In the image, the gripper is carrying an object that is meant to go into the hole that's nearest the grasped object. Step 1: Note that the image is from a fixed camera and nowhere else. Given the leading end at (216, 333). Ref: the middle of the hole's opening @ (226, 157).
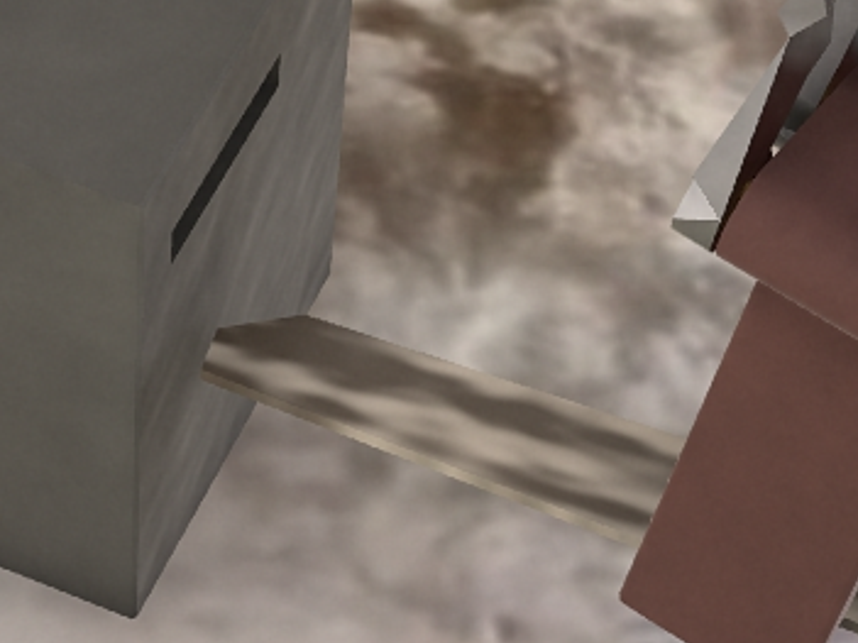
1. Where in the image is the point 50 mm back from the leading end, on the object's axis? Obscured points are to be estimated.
(601, 469)

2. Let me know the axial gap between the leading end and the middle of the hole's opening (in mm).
4.3 mm

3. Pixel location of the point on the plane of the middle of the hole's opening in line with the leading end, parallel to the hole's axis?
(183, 320)

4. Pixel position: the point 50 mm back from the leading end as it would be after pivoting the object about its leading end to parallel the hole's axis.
(619, 482)

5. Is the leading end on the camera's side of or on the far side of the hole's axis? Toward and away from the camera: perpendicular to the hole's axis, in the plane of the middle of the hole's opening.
far side

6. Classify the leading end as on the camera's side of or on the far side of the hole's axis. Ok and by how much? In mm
far side, 7.1 mm

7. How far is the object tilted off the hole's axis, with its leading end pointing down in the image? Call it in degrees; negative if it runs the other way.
1

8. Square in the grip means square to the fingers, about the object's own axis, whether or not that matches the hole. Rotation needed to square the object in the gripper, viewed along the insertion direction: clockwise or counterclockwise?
Counterclockwise

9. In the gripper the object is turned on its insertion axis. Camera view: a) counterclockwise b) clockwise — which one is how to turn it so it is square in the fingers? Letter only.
a

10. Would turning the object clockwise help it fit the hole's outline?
No.

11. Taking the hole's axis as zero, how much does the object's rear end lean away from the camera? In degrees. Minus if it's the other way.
-12

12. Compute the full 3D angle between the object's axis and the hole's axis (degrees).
12°
